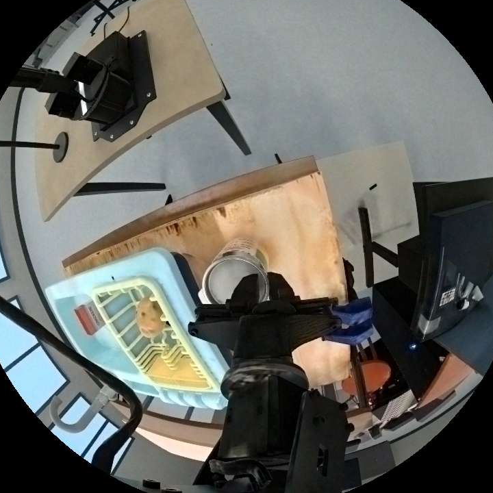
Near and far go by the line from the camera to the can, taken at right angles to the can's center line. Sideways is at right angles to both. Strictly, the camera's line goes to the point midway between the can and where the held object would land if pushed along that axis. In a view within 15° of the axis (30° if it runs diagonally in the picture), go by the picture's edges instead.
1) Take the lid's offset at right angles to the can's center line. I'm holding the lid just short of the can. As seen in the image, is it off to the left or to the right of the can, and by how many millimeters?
To the right, 1.8 mm
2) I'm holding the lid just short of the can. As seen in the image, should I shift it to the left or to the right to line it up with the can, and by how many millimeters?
To the left, 1.8 mm
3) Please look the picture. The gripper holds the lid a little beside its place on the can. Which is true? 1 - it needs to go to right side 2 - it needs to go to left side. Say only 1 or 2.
2
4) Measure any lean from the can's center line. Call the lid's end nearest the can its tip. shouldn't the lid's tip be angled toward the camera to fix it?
yes
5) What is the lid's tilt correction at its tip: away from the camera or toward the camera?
The tip needs 5.9° toward the camera.
